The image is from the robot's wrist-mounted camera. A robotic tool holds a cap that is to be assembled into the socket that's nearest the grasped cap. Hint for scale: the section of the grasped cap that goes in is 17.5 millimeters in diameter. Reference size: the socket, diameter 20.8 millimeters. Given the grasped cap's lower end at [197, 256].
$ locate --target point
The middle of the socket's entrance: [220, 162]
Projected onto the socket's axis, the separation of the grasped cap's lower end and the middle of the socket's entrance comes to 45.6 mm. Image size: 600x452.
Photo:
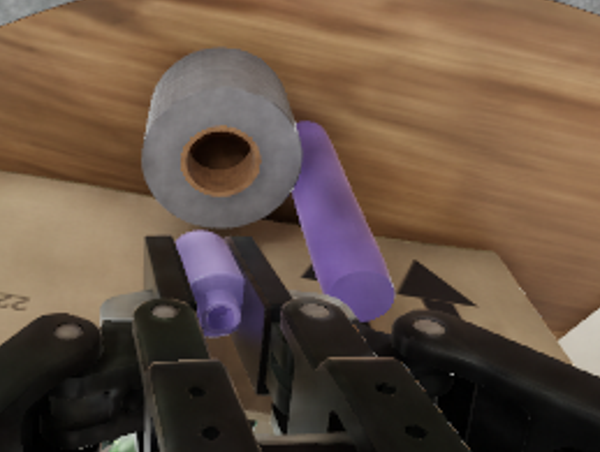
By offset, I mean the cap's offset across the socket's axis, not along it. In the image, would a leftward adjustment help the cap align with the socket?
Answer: No

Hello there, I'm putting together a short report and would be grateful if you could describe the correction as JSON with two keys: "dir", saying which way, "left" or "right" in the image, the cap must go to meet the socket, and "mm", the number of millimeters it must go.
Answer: {"dir": "right", "mm": 6.6}

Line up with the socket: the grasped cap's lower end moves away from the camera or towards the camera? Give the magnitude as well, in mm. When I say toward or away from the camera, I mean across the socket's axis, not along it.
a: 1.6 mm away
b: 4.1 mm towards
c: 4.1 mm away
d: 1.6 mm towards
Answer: b

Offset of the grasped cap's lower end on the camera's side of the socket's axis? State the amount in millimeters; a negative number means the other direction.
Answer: -4.1

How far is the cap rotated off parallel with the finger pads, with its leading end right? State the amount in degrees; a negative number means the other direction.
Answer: 0

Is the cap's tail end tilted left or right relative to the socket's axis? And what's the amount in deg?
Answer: right, 10°

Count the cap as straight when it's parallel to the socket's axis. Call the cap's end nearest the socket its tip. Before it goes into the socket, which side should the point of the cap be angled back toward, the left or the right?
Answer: It should be angled back toward the right.
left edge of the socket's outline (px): [185, 163]
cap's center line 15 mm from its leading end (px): [209, 290]
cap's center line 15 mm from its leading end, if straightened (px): [197, 292]
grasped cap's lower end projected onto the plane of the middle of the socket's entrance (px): [198, 174]
